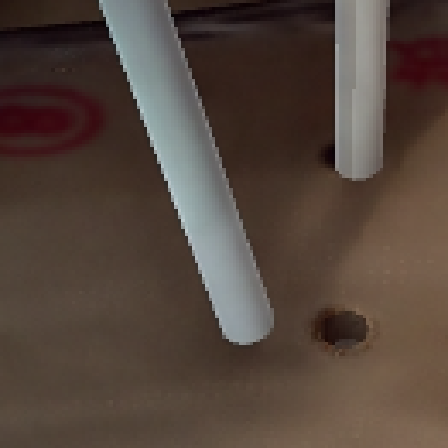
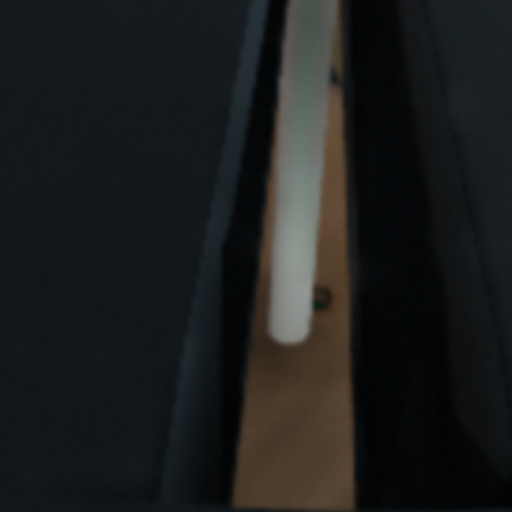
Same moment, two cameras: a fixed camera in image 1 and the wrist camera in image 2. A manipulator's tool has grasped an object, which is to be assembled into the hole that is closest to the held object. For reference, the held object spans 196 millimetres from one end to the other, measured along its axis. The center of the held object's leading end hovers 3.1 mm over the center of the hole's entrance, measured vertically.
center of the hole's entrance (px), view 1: (344, 329)
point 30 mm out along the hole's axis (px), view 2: (357, 146)
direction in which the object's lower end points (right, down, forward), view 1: [0.19, 0.70, 0.69]
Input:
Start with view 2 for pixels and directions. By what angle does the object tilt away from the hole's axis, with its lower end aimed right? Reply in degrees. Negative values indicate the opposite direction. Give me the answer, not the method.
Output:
5
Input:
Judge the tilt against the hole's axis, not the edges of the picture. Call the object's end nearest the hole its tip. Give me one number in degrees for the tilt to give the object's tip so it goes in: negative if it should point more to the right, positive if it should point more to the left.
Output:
+5°
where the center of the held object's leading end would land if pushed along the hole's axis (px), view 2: (284, 344)
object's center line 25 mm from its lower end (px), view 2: (295, 219)
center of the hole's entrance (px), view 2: (314, 296)
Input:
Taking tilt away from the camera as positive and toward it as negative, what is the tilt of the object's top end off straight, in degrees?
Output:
-6°
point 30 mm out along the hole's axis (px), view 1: (320, 82)
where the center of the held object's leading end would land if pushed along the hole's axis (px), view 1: (254, 351)
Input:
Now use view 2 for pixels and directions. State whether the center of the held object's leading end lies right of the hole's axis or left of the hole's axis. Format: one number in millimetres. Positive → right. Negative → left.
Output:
-1.8
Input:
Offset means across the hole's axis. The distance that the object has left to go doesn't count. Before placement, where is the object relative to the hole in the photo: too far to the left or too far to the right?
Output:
It's too far to the left.
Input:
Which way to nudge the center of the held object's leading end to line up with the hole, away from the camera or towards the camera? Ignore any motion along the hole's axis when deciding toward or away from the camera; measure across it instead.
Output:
away
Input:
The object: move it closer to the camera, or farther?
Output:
Farther
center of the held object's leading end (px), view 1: (250, 329)
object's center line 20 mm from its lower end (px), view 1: (191, 166)
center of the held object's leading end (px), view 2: (288, 330)
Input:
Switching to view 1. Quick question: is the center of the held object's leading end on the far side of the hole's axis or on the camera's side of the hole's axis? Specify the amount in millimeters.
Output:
1.2 mm to the camera's side
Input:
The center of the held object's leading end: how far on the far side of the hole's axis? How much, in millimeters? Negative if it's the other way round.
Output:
-1.2
